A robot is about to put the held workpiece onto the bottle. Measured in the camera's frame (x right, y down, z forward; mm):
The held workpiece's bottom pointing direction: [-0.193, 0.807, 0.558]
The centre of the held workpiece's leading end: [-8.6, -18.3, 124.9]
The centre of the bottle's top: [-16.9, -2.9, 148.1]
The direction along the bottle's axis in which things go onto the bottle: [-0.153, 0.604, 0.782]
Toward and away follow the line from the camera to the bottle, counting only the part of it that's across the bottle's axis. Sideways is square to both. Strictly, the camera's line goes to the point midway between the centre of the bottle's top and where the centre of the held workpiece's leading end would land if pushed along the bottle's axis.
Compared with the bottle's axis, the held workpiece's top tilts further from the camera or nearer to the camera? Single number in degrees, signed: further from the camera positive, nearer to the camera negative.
17.4

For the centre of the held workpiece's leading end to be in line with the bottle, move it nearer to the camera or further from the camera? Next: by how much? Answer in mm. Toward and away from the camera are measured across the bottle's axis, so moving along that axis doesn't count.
1.8 mm further

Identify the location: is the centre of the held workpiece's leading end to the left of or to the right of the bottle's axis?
right

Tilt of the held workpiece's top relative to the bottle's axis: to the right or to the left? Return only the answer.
right
